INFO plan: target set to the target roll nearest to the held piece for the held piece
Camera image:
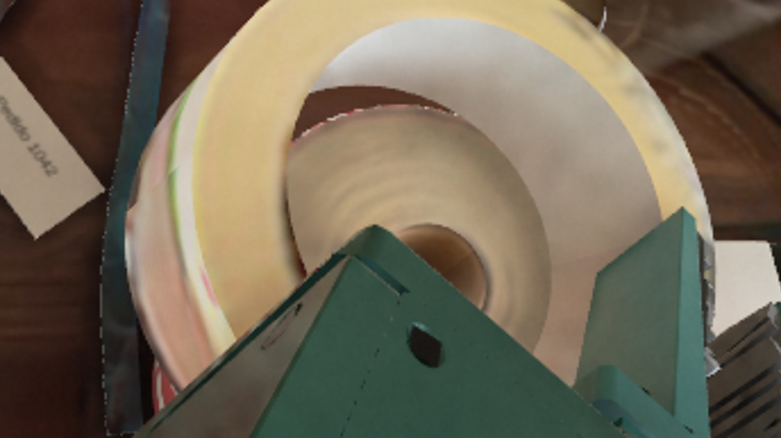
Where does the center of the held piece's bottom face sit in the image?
(399, 248)
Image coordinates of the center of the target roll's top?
(434, 276)
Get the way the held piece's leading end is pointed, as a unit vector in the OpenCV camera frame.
[-0.61, 0.35, 0.71]
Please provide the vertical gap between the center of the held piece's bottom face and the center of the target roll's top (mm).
16.3 mm
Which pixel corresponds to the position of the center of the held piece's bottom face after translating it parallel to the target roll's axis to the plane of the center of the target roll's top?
(375, 270)
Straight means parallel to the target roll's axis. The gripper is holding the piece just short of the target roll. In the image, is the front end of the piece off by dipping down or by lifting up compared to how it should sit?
up
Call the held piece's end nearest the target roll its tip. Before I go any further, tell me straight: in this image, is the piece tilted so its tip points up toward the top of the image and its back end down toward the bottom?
Yes
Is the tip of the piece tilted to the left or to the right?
The tip is tilted to the left.
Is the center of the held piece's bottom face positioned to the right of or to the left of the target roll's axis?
left
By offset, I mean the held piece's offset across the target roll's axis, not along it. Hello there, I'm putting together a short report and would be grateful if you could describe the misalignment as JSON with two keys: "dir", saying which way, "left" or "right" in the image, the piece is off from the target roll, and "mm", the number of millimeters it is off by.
{"dir": "left", "mm": 14.7}
